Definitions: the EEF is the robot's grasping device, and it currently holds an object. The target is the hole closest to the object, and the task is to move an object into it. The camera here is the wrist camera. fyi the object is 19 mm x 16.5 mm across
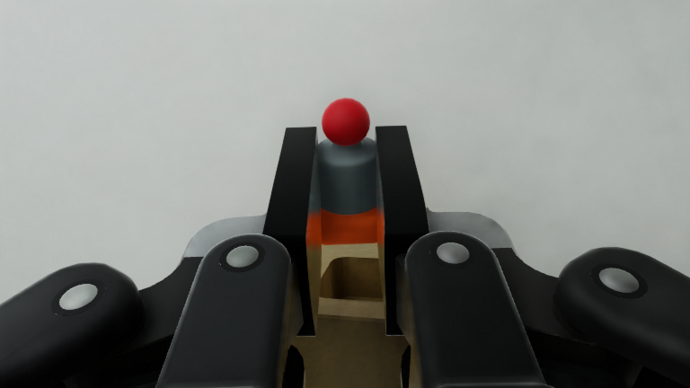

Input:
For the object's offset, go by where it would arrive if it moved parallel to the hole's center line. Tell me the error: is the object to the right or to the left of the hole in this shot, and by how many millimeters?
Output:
To the left, 3.7 millimeters

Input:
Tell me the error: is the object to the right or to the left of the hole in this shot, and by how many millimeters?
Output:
To the left, 3.7 millimeters

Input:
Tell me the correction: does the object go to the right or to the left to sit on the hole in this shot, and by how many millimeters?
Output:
To the right, 3.7 millimeters

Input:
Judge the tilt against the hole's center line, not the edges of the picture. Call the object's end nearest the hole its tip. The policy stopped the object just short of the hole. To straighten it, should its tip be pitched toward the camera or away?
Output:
Its tip should be pitched toward the camera.

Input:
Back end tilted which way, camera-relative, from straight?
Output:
Toward the camera.

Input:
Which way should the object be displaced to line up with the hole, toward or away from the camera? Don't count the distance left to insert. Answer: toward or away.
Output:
away

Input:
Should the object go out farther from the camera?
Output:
Yes

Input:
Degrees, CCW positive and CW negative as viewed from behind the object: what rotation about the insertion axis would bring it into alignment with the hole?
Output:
-11.9°

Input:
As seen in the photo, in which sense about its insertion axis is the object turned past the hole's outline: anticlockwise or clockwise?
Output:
anticlockwise
